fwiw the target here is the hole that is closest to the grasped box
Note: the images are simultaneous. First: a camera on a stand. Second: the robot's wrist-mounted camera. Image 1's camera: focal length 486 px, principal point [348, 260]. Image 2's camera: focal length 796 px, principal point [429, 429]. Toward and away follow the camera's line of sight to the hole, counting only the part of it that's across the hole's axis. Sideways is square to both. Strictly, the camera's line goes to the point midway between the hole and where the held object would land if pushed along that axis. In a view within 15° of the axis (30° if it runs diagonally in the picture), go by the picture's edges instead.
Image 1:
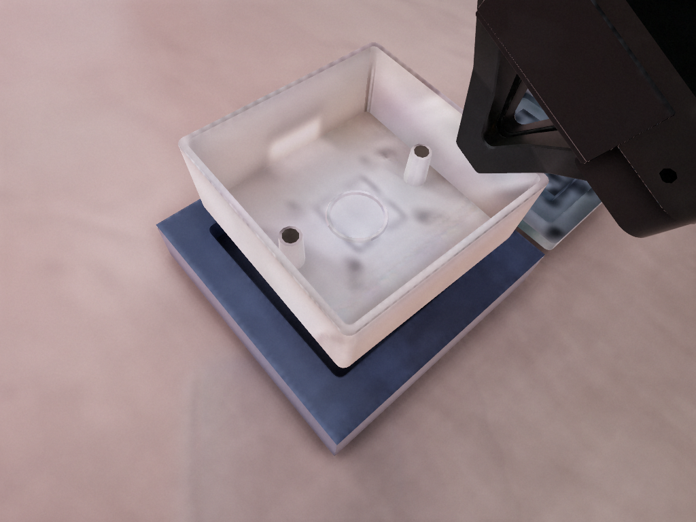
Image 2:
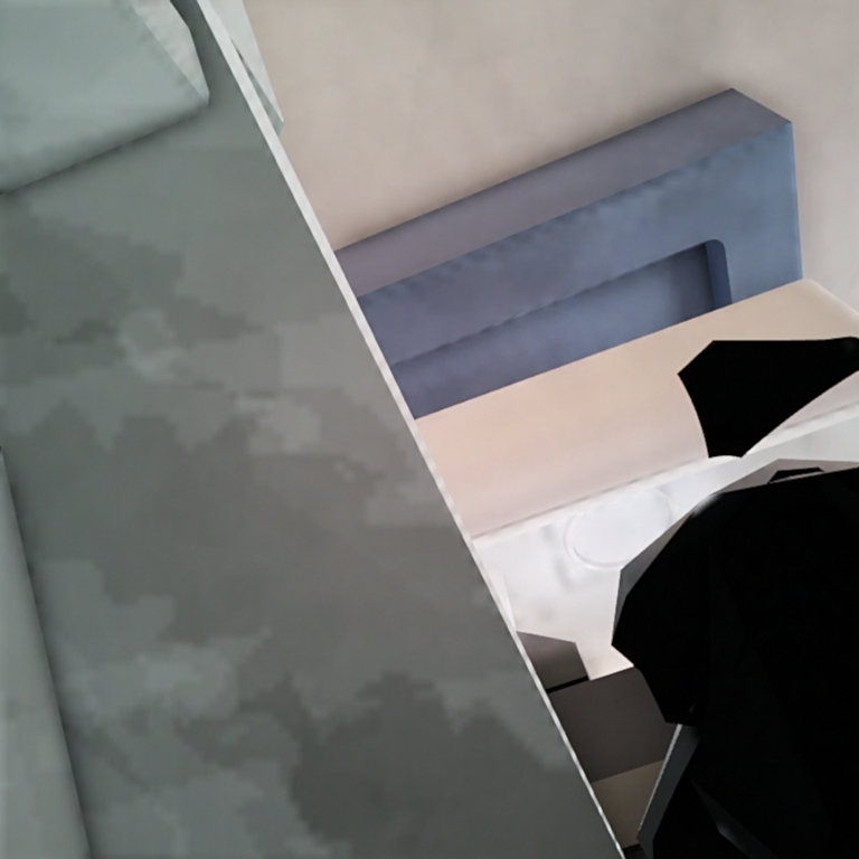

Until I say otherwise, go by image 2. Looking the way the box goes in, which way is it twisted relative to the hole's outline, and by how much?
Clockwise, 1.5°
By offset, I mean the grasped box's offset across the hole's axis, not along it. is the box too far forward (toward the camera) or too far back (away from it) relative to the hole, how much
too far forward, 7 mm
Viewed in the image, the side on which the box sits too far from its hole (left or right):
Right
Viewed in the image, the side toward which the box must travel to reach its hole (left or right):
Left
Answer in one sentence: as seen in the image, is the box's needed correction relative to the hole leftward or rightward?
Its needed correction is leftward.
